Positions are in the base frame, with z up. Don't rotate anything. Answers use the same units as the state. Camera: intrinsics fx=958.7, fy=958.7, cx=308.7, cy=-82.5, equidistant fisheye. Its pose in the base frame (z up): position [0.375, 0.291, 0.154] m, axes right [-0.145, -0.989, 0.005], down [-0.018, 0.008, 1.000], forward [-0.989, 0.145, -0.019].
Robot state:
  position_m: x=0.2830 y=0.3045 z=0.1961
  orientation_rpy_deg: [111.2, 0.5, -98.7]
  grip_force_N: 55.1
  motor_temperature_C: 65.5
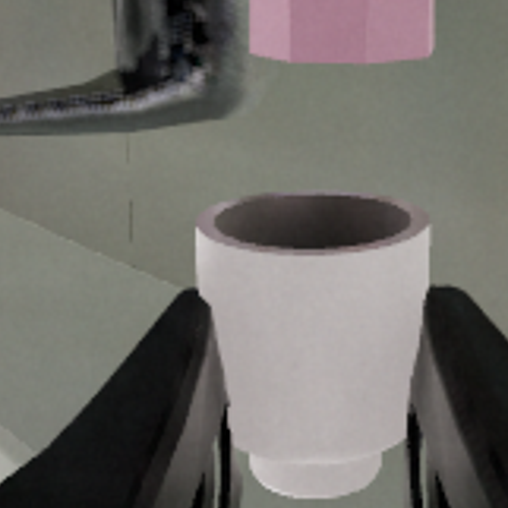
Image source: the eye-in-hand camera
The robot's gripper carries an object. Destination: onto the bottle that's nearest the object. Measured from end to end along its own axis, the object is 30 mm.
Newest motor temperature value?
65.5 C

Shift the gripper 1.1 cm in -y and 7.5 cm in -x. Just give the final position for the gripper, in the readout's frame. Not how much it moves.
x=0.2080 y=0.2935 z=0.1961
